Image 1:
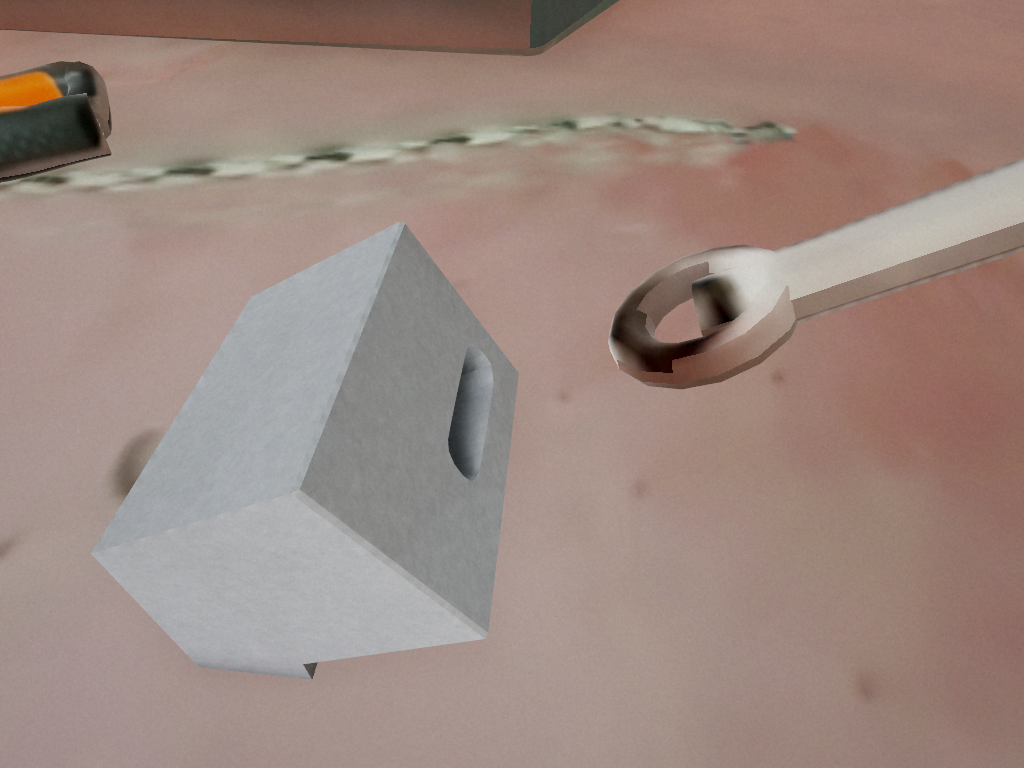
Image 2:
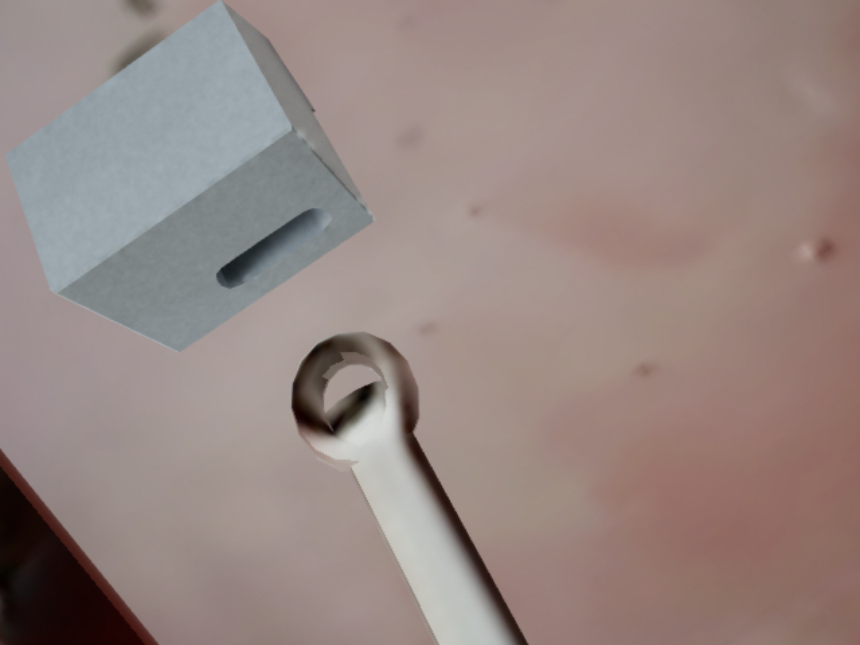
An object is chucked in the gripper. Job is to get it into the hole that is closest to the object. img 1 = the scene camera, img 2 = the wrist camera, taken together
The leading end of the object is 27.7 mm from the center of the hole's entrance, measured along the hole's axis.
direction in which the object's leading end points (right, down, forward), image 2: [-0.46, -0.78, 0.43]
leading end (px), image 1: [608, 345]
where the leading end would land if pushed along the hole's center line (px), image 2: [271, 241]
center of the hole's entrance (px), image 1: [473, 407]
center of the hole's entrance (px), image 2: [273, 248]
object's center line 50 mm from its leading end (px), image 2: [434, 559]
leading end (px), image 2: [321, 340]
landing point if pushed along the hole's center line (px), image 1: [466, 394]
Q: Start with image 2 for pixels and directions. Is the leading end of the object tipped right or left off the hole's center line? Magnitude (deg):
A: 0 degrees
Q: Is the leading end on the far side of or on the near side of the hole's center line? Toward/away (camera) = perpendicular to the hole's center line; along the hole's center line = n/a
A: near side
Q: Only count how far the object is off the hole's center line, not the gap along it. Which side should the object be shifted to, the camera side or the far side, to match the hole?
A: The far side, 3 mm.
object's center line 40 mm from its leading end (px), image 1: [883, 252]
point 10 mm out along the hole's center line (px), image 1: [520, 391]
